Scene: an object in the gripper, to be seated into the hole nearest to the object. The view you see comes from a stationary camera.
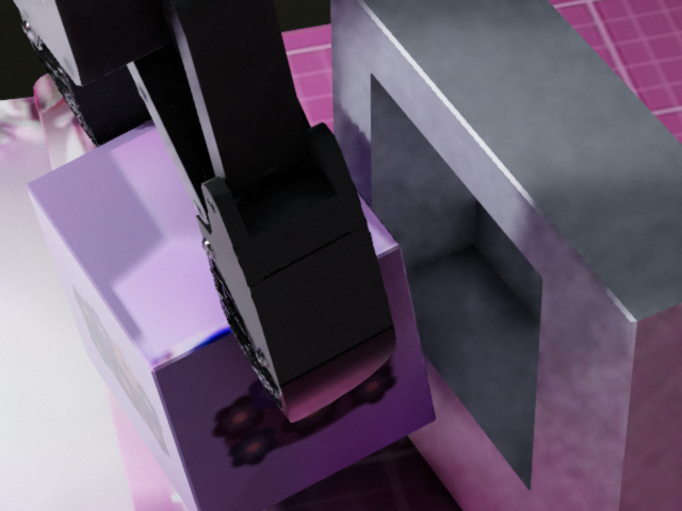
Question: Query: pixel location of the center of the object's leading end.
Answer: (350, 241)

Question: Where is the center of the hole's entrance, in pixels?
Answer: (450, 282)

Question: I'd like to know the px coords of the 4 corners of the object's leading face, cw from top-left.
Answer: (259, 61), (405, 243), (440, 419), (303, 240)

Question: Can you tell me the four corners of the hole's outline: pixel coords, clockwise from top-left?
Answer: (370, 71), (543, 278), (530, 492), (372, 286)

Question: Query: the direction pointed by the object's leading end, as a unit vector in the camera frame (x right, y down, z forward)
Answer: [0.86, -0.46, 0.21]

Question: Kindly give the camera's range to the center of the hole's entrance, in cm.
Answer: 58.2 cm

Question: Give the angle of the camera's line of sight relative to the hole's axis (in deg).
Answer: 69 degrees

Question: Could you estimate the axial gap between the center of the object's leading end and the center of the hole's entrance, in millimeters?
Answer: 7.8 mm

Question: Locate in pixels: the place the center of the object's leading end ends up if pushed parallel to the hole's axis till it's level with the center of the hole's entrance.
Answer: (380, 229)

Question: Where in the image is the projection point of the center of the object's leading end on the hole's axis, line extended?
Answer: (420, 295)

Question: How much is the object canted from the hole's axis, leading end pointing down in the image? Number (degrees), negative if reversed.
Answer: -6

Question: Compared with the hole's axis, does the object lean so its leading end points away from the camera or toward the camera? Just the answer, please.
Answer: Toward

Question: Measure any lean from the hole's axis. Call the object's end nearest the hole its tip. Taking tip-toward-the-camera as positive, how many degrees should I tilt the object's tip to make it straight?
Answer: -6 degrees

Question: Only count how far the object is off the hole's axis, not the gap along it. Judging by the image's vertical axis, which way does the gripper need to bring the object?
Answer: Down

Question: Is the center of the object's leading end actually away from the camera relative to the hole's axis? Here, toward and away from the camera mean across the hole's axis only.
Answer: Yes
